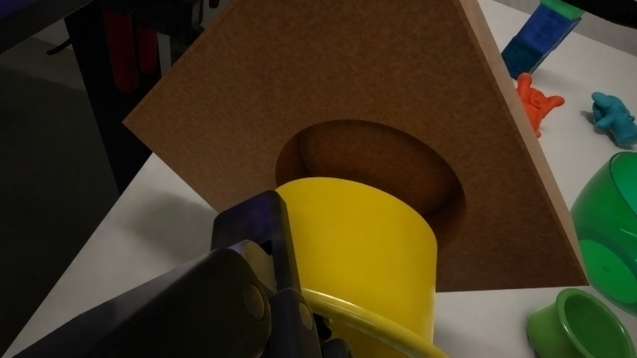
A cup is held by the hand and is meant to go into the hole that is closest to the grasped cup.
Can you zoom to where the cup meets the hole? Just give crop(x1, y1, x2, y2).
crop(260, 38, 580, 358)
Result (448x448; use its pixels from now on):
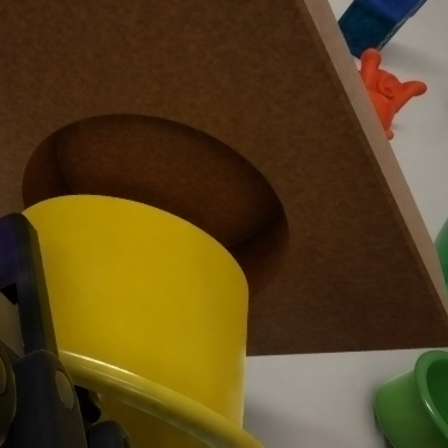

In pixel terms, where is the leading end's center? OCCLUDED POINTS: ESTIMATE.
(123, 268)

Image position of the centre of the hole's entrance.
(142, 229)

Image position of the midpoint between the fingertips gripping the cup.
(4, 260)

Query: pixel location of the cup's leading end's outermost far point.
(106, 313)

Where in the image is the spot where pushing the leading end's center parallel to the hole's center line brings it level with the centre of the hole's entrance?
(130, 249)

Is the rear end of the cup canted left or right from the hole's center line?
Right

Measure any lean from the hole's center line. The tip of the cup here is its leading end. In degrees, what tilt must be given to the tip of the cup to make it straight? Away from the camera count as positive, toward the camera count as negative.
+6.7°

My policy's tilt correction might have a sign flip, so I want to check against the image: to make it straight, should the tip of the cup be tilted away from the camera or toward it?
The tip should be tilted away from the camera.

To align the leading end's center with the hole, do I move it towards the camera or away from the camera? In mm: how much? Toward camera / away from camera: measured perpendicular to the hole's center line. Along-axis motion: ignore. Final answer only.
10.7 mm towards

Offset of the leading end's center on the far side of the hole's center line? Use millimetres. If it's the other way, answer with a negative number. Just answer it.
+10.7
